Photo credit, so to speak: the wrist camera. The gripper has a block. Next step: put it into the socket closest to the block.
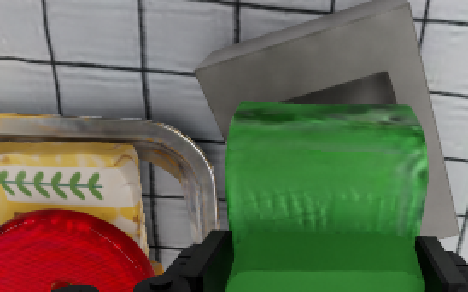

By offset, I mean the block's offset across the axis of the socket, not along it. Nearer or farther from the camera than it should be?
nearer

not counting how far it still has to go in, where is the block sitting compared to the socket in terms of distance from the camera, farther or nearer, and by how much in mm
nearer, 7.2 mm

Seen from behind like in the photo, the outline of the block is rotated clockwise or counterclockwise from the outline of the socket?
clockwise

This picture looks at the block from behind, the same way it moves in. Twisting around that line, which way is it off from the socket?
Clockwise.

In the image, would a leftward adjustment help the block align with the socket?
No

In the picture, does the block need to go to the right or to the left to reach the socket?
It needs to go to the right.

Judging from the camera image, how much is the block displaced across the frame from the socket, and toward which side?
6.1 mm toward the left
